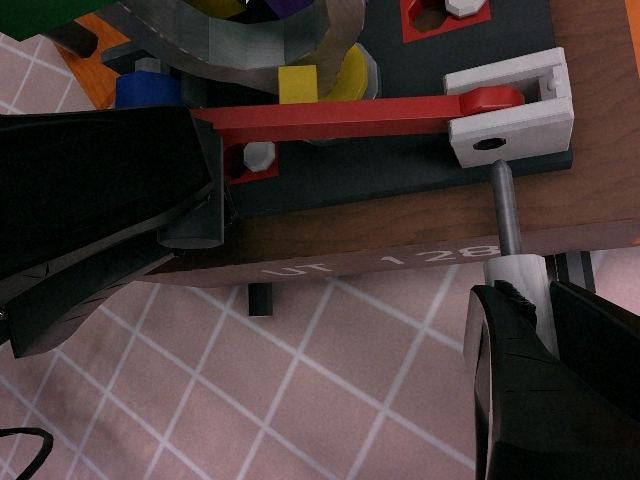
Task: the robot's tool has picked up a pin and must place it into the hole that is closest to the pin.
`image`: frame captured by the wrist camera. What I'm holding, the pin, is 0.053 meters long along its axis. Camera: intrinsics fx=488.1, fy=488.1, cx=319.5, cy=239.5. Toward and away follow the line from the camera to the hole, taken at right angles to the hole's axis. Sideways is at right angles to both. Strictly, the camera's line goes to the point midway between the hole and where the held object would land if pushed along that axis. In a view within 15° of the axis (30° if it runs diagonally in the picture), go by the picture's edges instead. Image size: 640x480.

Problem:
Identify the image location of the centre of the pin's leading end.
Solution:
[499, 160]

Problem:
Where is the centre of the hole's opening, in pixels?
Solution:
[489, 144]

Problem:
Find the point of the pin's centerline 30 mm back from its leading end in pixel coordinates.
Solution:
[514, 275]

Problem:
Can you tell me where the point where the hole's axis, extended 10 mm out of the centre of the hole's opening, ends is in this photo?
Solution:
[493, 181]

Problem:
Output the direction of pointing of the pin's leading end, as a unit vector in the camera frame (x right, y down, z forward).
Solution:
[-0.03, -0.97, 0.26]

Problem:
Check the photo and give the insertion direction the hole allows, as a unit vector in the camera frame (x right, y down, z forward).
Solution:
[-0.05, -0.98, 0.19]

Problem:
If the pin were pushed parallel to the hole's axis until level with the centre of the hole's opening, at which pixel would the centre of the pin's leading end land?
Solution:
[497, 146]

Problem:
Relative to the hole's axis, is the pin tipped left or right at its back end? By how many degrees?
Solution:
right, 1°

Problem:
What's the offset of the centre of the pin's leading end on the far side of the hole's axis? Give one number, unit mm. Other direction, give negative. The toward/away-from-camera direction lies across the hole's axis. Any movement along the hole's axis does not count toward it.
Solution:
2.8

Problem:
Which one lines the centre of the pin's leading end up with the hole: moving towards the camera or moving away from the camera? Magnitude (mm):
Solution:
towards, 2.8 mm
